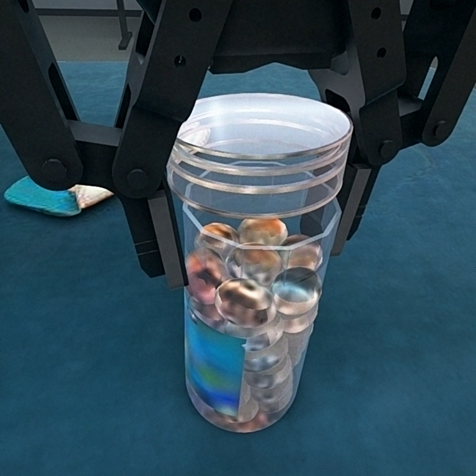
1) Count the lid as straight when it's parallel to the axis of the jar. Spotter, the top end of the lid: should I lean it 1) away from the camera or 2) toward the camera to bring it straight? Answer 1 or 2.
2
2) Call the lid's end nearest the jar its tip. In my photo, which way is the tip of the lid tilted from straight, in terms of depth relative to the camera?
Toward the camera
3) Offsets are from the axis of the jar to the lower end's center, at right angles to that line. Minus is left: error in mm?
-2.9 mm
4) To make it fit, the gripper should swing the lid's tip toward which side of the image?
Left
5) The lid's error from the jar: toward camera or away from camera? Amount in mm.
Away from camera, 8.1 mm.
